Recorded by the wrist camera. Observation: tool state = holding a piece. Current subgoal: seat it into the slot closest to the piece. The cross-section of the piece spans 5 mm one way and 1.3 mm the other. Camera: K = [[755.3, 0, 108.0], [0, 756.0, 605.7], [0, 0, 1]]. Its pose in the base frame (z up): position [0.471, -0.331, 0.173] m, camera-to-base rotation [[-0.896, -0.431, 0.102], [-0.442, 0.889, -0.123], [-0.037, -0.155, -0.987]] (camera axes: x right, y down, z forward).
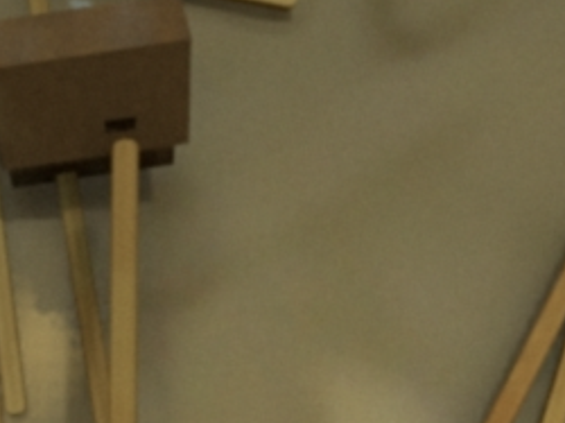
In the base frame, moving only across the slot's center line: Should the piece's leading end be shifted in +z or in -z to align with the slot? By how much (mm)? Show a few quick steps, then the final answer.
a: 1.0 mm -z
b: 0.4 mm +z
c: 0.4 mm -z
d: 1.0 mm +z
Move right ≈ -0.3 mm, along [-0.80, -0.58, 0.13]
Move away from the camera ≈ 1.0 mm, along [-0.28, 0.17, -0.95]
z: -0.3 × 0.13 + 1.0 × -0.95 = -1.0 mm
=> a
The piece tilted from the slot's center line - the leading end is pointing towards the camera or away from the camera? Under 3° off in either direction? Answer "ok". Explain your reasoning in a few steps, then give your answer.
If it were straight, the piece would be seen about 33° from end-on
It's seen about 46° from end-on
Its tail end leans 46 - 33 = 13° away from the camera, so its leading end points towards the camera
=> Towards
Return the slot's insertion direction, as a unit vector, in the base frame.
[0.53, -0.79, -0.30]
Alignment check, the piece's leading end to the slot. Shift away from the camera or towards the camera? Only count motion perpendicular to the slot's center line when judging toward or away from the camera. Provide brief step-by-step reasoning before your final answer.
Leading end at (125, 142), slot at (120, 125)
Gap along the axis ≈ 7.1 mm
Pushed straight in, it lands at (121, 119)
Its miss has a component of 5.3 px towards the camera
Scale that way ≈ 5.15 px/mm
Offset = 5.3 / 5.15 = 1.0 mm
=> Away
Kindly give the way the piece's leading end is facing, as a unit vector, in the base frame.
[0.43, -0.90, -0.06]
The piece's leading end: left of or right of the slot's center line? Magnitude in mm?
Right, 0.3 mm
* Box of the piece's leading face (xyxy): [113, 139, 137, 145]
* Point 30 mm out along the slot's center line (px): (140, 227)
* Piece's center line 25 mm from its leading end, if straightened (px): (143, 230)
